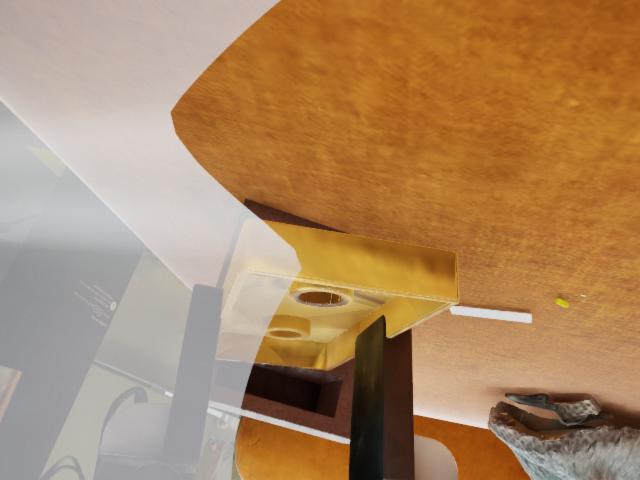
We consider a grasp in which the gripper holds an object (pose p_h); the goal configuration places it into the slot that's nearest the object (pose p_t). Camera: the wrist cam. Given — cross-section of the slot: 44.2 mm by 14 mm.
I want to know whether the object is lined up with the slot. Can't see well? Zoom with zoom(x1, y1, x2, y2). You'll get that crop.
zoom(100, 140, 440, 480)
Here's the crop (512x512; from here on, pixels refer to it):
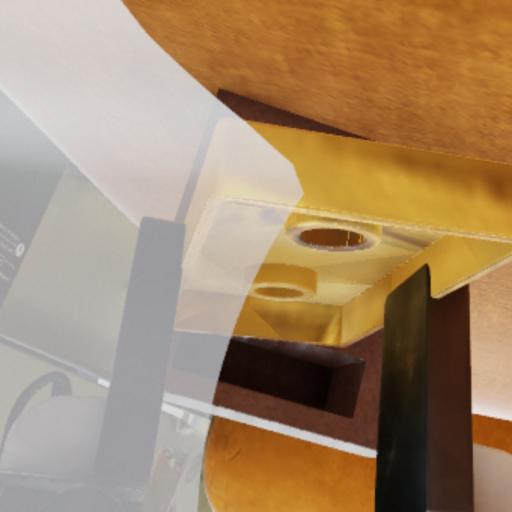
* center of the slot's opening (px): (271, 363)
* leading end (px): (256, 315)
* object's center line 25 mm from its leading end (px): (279, 291)
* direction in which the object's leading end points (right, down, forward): [-0.25, 0.36, 0.90]
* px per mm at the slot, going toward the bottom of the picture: 4.4

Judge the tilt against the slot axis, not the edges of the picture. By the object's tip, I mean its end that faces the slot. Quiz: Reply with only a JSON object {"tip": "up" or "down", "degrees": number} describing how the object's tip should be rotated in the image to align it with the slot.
{"tip": "up", "degrees": 2.6}

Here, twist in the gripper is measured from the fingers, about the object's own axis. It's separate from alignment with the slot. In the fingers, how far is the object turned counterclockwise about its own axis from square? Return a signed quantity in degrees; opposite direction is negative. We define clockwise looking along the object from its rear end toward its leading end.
2.2

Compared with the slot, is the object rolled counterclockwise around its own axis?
yes

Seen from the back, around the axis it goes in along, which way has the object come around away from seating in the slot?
Counterclockwise

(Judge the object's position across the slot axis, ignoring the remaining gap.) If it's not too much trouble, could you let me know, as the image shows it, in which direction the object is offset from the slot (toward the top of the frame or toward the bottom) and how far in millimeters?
Toward the top of the frame, 8.0 mm

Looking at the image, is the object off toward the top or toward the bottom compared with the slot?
It's off toward the top of the image.
